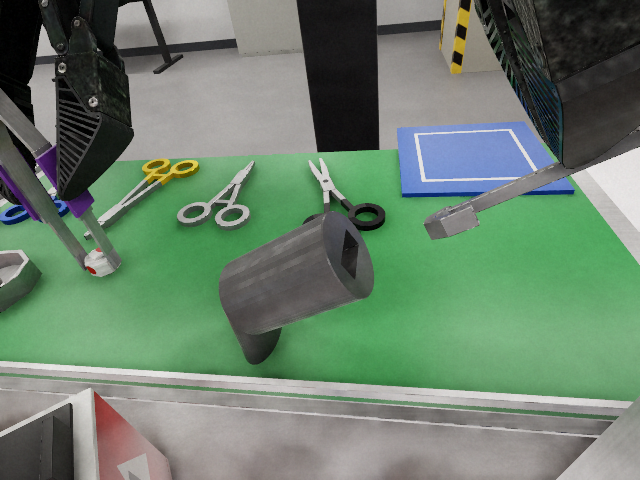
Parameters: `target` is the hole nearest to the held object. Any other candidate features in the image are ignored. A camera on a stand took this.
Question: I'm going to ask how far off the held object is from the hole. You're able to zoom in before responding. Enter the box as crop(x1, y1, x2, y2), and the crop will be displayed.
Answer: crop(270, 20, 640, 390)
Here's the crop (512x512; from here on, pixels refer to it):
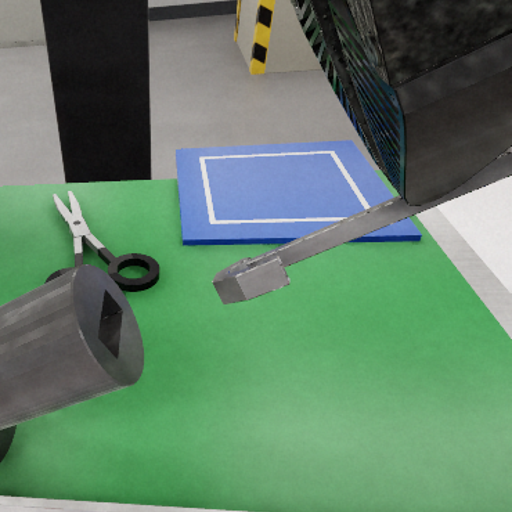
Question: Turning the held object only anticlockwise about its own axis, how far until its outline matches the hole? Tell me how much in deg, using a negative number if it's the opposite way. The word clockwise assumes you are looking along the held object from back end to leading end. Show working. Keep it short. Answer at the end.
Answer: Across its leading end, its midline runs from [213, 277] to [224, 300]
Matched to the hole, that would run from [213, 280] to [224, 297]
So it's rolled about 25° clockwise
Answer: 25
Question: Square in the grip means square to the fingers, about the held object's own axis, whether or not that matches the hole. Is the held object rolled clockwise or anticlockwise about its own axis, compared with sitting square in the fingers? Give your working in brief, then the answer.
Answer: Across its leading end, its midline runs from [213, 277] to [224, 300]
Square in the fingers, that would run from [213, 280] to [224, 297]
So it's rolled about 25° clockwise
Answer: Clockwise
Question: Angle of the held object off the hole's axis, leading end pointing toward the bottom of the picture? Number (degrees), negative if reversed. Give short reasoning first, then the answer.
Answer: Leading end at [219, 288]
50 mm back along its center line: [434, 200]
If it were straight, that would be at [434, 201]
The difference has a component of 0.4 px toward the top of the picture
At about 4.6 px/mm, that's 0.4 / 4.6 = 0.1 mm
Its back end leans asin(0.1 / 50) = 0° that way
Answer: 0
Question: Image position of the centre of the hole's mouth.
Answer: [111, 322]
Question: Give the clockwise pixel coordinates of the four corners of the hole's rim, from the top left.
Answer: [105, 288], [122, 310], [117, 360], [97, 337]
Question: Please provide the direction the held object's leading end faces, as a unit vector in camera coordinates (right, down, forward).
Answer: [-0.79, 0.37, 0.48]
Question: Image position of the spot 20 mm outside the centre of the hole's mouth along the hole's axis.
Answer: [171, 297]
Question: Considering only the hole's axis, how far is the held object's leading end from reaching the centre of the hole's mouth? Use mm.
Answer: 32.2 mm
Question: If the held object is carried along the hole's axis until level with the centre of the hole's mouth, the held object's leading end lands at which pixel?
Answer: [117, 330]
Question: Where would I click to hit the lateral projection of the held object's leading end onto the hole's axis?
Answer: [213, 280]
